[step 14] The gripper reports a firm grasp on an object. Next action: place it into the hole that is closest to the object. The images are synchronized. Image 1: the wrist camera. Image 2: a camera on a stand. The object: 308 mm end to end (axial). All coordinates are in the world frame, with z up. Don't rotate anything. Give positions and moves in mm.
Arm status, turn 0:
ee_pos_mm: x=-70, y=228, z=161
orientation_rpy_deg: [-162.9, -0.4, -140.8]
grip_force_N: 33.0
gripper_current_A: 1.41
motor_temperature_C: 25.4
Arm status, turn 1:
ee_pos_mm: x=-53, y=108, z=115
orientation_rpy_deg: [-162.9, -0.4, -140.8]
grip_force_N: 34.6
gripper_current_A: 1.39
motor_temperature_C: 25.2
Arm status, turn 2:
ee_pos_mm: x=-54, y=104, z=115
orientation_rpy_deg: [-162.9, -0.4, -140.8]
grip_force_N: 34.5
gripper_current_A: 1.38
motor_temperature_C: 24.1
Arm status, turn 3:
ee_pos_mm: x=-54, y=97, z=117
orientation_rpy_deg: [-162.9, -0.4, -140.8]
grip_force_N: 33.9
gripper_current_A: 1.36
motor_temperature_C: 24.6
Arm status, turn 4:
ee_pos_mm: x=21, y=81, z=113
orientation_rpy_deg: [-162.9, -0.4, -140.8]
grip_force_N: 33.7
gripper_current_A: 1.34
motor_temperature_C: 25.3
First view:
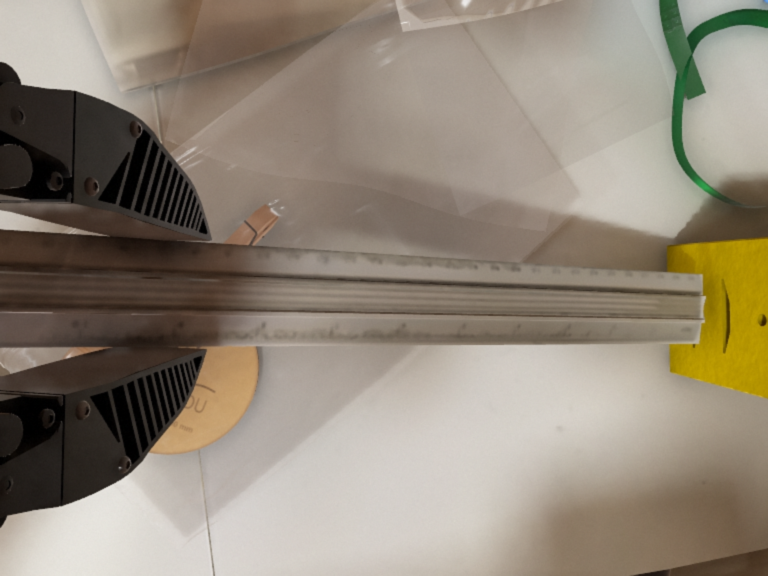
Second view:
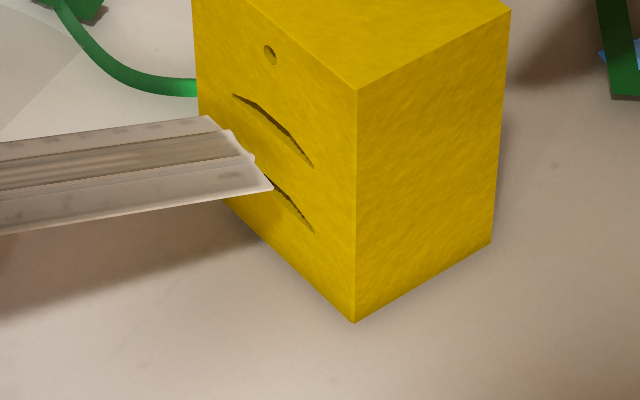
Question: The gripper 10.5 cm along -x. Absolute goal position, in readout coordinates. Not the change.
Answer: x=-84, y=81, z=113
